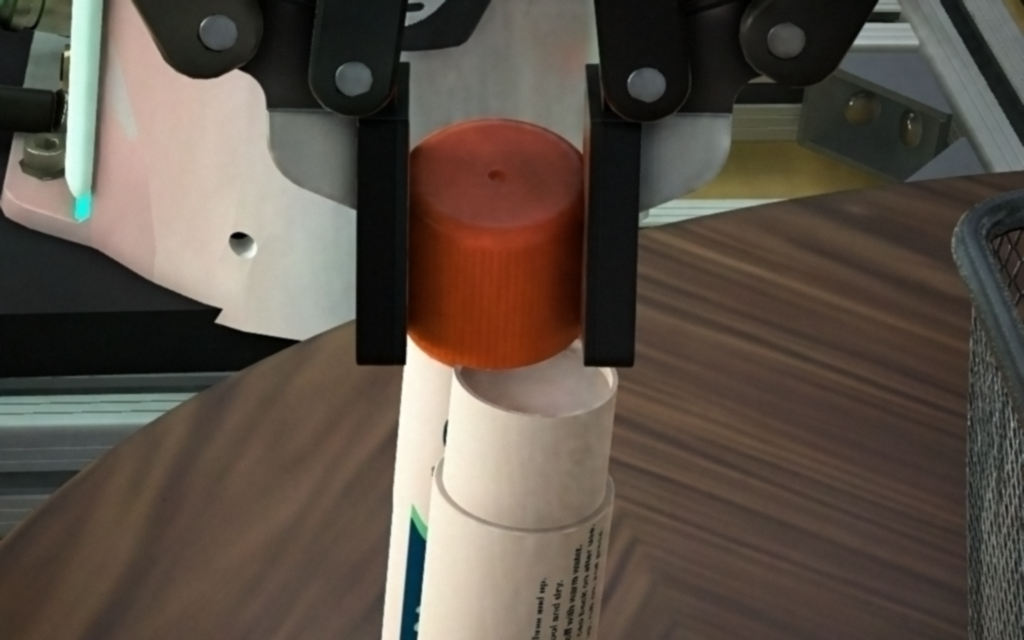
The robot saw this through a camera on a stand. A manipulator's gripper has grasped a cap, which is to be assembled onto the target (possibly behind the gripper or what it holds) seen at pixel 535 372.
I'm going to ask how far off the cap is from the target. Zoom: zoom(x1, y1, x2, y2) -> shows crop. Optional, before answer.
zoom(280, 100, 740, 560)
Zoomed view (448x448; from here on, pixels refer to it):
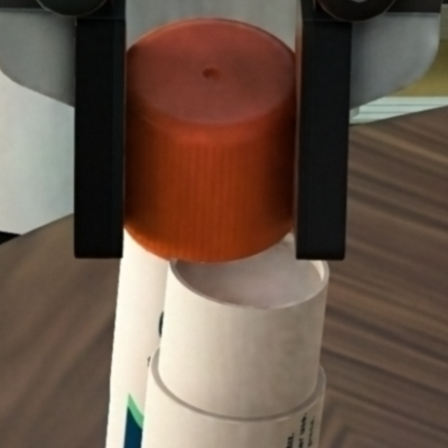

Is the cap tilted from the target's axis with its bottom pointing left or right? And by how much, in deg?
Right, 3 degrees

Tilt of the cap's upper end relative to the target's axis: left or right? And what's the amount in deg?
Left, 3 degrees

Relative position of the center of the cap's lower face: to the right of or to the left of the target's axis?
Left

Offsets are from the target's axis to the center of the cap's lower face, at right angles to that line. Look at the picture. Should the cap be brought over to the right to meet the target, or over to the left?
right

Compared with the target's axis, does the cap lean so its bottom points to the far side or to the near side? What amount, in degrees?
Far side, 11 degrees

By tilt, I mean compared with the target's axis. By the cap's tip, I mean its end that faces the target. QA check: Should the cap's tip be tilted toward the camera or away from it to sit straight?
The tip should be tilted 11° toward the camera.

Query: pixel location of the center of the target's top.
(249, 264)

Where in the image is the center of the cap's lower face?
(207, 200)

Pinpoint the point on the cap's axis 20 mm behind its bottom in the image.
(210, 96)

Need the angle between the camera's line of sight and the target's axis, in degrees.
59 degrees

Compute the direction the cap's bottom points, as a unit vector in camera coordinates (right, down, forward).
[-0.03, 0.74, 0.67]

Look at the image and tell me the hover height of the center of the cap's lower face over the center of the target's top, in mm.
10.2 mm

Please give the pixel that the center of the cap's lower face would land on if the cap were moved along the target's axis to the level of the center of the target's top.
(200, 258)
